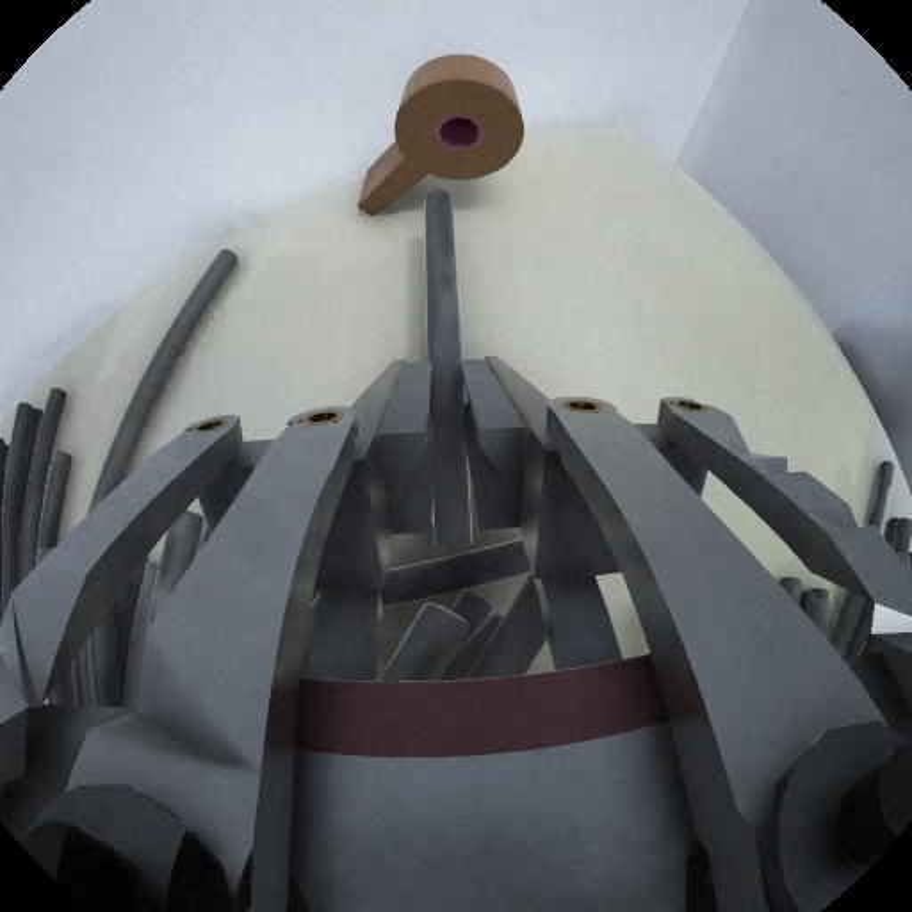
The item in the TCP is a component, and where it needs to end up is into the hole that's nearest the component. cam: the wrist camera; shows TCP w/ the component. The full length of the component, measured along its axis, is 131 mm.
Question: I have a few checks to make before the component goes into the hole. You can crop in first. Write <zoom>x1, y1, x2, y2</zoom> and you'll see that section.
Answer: <zoom>370, 80, 560, 270</zoom>
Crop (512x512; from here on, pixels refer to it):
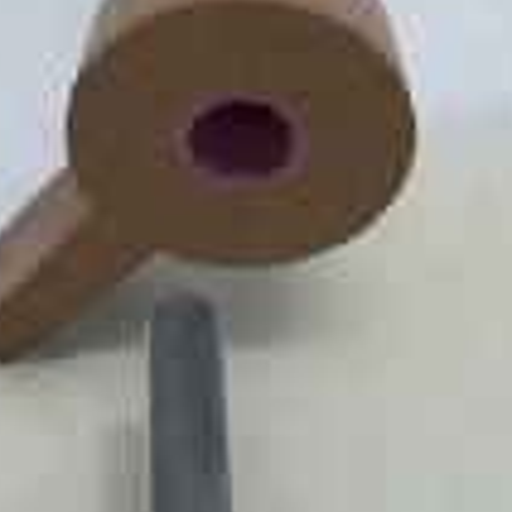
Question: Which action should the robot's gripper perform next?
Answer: Tilt the component's rear end 3.8° left and 6.5° to the near side, pivoting on its leading end. Shift the component 7.2 mm right and 20.0 mm to the near side. Then slide it straight in.
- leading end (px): (183, 312)
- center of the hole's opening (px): (240, 142)
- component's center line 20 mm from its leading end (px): (187, 407)
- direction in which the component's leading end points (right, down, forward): [-0.05, -0.99, 0.15]
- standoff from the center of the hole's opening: 19.8 mm
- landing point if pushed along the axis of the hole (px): (188, 242)
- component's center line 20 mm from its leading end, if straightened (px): (177, 396)
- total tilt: 7.5°
